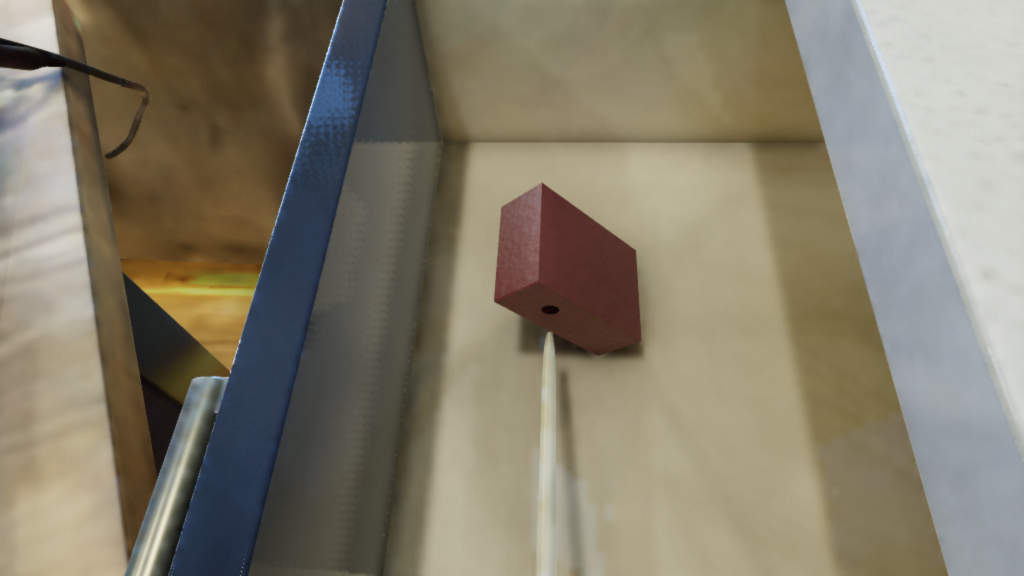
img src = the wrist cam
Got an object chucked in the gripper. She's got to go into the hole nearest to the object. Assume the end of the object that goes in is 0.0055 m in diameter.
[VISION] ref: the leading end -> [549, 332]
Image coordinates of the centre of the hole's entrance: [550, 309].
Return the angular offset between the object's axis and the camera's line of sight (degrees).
41°
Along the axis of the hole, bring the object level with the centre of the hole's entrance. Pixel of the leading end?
[550, 319]
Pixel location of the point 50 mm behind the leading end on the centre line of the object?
[548, 417]
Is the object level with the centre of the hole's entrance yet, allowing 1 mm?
no
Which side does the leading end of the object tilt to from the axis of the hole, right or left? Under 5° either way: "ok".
ok
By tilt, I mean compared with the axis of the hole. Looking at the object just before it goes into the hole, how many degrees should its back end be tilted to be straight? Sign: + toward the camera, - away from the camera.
-23°
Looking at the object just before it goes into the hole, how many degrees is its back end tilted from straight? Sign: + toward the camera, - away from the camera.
+23°
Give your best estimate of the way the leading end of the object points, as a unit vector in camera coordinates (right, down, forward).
[0.06, -0.59, 0.80]
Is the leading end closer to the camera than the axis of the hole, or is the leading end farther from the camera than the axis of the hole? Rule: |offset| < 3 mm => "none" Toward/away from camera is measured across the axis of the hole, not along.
farther
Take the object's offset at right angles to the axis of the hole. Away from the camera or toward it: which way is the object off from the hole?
away
